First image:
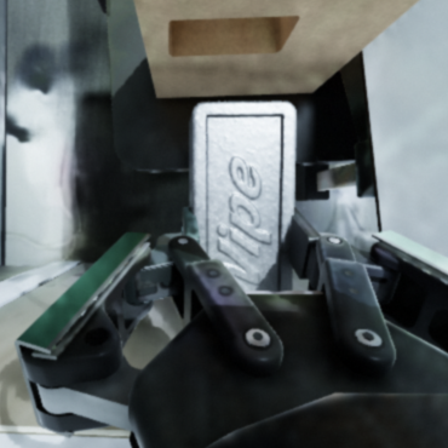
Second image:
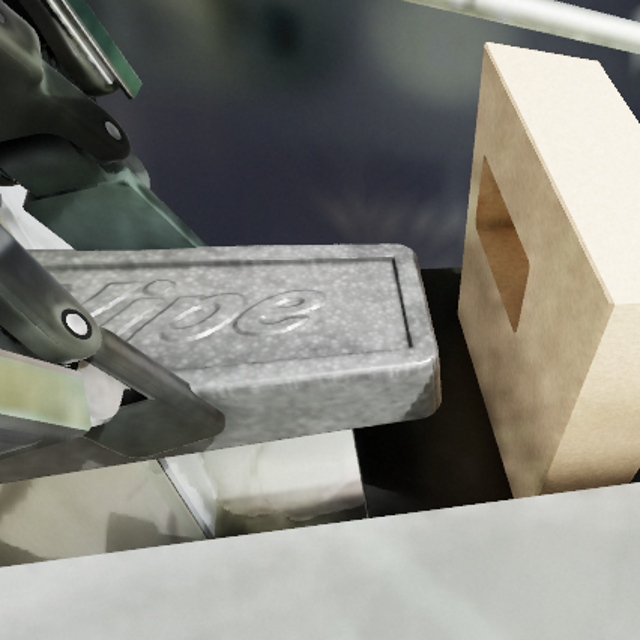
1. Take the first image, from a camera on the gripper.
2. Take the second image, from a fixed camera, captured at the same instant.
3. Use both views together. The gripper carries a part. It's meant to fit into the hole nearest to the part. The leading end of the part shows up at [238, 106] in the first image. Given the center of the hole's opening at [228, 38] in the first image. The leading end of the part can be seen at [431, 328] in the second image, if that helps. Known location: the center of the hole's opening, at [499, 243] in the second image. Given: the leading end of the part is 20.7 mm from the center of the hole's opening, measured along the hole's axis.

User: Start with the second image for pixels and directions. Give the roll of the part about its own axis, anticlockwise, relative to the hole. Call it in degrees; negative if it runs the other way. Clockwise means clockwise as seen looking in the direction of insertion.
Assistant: 0
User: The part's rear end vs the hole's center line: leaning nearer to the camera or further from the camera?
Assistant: Further
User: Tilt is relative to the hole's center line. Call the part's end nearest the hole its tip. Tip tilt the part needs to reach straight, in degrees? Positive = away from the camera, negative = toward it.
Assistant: +2°
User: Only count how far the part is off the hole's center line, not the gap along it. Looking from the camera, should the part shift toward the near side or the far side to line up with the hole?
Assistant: Near side
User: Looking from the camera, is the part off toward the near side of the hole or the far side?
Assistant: Far side
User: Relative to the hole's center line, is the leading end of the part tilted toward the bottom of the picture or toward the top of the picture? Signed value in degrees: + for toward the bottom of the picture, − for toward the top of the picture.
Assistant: 0
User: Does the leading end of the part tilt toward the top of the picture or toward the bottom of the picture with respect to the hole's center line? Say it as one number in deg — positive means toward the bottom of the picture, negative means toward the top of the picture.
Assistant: 0
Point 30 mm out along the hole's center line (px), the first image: [230, 109]
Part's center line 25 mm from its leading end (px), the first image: [238, 155]
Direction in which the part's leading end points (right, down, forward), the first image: [-0.01, -1.00, -0.07]
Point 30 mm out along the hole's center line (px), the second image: [392, 243]
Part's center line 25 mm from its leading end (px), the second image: [341, 335]
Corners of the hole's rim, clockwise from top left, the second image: [483, 150], [531, 266], [515, 337], [474, 225]
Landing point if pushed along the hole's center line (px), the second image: [496, 323]
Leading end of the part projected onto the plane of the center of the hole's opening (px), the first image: [237, 66]
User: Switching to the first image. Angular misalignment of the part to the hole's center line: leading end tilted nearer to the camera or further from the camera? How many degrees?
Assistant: 2° nearer
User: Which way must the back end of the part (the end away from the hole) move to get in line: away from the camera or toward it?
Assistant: Toward it
